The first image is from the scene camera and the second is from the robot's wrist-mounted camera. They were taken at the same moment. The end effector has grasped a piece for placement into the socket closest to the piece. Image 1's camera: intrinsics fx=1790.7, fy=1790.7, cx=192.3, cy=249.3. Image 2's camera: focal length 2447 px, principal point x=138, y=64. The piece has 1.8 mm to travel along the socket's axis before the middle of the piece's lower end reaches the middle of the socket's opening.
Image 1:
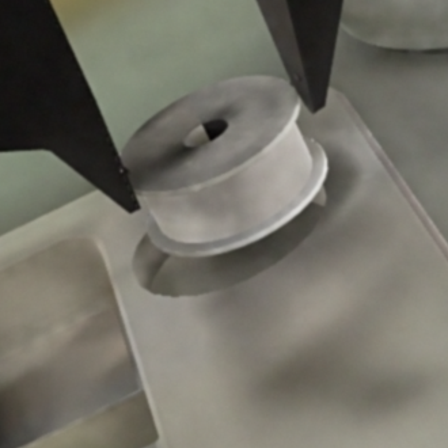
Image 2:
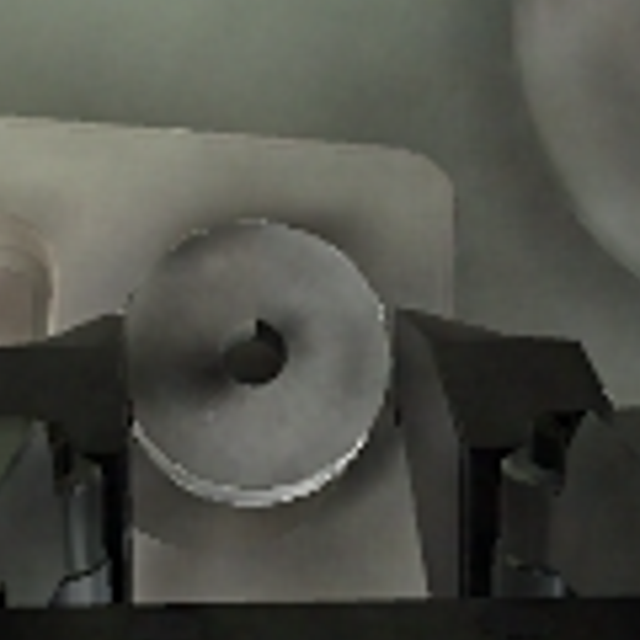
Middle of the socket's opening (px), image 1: x=227, y=229
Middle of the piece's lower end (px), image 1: x=237, y=197
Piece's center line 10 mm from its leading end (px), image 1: x=207, y=136
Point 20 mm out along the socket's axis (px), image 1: x=166, y=104
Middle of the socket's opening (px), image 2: x=214, y=410
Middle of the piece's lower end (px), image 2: x=249, y=373
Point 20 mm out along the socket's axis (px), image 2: x=222, y=373
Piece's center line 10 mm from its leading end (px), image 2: x=253, y=354
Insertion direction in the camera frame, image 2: [-0.01, 0.30, 0.95]
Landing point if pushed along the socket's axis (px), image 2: x=248, y=376
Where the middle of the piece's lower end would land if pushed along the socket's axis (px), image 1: x=242, y=207
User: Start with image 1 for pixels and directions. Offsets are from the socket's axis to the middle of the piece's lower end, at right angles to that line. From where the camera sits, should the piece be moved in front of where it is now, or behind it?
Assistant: in front
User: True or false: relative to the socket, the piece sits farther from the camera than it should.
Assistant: True
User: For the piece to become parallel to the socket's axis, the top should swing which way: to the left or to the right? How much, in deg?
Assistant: 0°
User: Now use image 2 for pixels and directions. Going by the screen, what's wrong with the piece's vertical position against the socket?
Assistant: It's high
